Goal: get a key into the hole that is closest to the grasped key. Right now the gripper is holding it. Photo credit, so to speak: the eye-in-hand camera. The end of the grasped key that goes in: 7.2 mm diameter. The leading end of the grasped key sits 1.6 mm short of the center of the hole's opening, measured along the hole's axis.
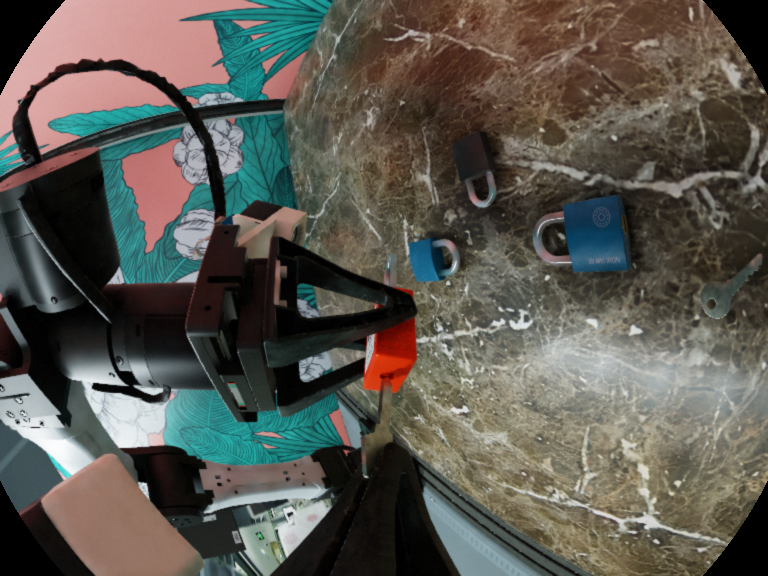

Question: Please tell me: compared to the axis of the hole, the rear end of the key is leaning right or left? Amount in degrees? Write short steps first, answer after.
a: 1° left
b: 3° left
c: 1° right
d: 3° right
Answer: Leading end at x=387, y=378
30 mm back along its center line: x=382, y=430
If it were straight, that would be at x=386, y=435
The difference has a component of 3.3 px left
At about 2.23 px/mm, that's 3.3 / 2.23 = 1.5 mm
Its rear end leans asin(1.5 / 30) = 3° that way, so its leading end points right
Answer: b
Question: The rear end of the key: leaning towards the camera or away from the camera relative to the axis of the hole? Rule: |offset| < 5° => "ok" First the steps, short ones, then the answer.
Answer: Leading end at x=387, y=378
30 mm back along its center line: x=382, y=430
If it were straight, that would be at x=386, y=435
The difference has a component of 3.4 px towards the camera
At about 0.63 px/mm, that's 3.4 / 0.63 = 5.4 mm
Its rear end leans asin(5.4 / 30) = 10° that way, so its leading end points away from the camera
Answer: Towards
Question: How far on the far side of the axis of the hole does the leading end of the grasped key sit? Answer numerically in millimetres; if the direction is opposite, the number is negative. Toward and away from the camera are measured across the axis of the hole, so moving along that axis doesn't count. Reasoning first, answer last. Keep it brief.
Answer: Leading end at x=387, y=378, hole at x=387, y=376
Gap along the axis ≈ 1.6 mm
Pushed straight in, it lands at x=387, y=376
Its miss has a component of 0.4 px towards the camera
Scale that way ≈ 0.91 px/mm
Offset = 0.4 / 0.91 = 0.4 mm
Answer: -0.4
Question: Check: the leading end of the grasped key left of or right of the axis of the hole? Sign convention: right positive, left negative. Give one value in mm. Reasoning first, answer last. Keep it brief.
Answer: Leading end at x=387, y=378, hole at x=387, y=376
Gap along the axis ≈ 1.6 mm
Pushed straight in, it lands at x=387, y=376
Its miss has a component of 0.4 px left
Scale that way ≈ 1.96 px/mm
Offset = 0.4 / 1.96 = 0.2 mm
Answer: -0.2
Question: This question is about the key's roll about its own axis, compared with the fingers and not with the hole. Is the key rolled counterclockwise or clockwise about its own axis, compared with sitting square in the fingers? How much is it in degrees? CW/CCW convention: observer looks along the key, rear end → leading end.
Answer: Can't tell exactly from this view: somewhere between 25° clockwise and 8° counterclockwise. A closer look or another angle would help.
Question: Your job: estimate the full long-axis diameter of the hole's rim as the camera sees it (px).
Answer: 16 px
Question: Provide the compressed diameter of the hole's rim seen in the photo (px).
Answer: 8 px
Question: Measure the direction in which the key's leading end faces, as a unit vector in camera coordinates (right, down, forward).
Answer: [0.07, -0.56, 0.82]
